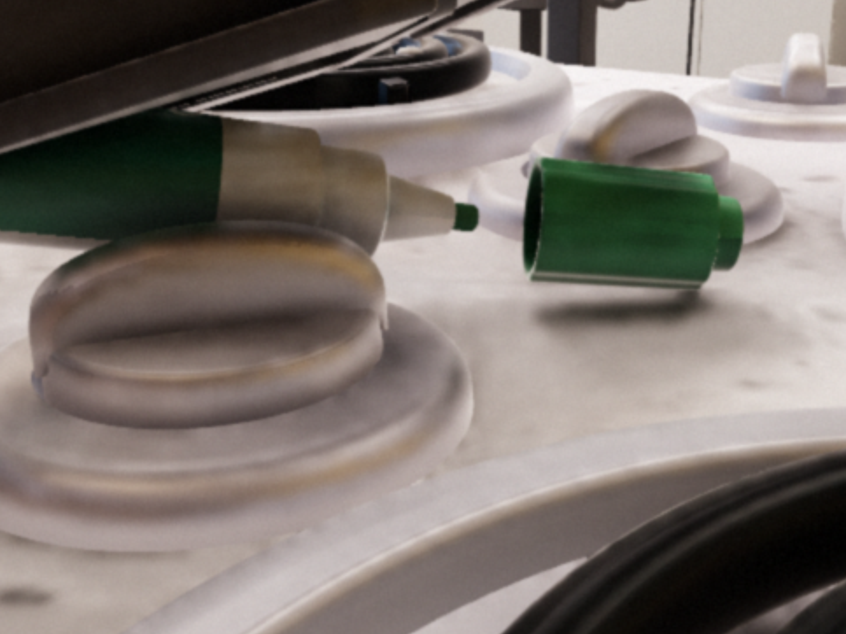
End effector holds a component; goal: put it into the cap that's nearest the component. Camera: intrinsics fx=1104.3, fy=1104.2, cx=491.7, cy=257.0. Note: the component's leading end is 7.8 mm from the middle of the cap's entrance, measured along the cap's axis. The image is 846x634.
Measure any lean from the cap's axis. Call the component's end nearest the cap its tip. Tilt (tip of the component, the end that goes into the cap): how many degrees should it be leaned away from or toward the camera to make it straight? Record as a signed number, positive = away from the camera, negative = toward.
-14°
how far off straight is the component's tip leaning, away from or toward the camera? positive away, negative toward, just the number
+14°
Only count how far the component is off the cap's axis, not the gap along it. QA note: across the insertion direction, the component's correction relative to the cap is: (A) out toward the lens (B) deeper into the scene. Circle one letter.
B
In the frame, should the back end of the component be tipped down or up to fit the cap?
down
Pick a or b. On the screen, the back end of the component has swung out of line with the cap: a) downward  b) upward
b
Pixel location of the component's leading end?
(475, 218)
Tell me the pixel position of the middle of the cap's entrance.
(532, 218)
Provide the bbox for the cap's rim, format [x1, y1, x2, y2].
[523, 165, 541, 271]
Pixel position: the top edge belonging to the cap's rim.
(536, 165)
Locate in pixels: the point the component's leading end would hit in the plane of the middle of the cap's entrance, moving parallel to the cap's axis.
(535, 223)
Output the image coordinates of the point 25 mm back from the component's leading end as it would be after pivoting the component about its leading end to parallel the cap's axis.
(279, 203)
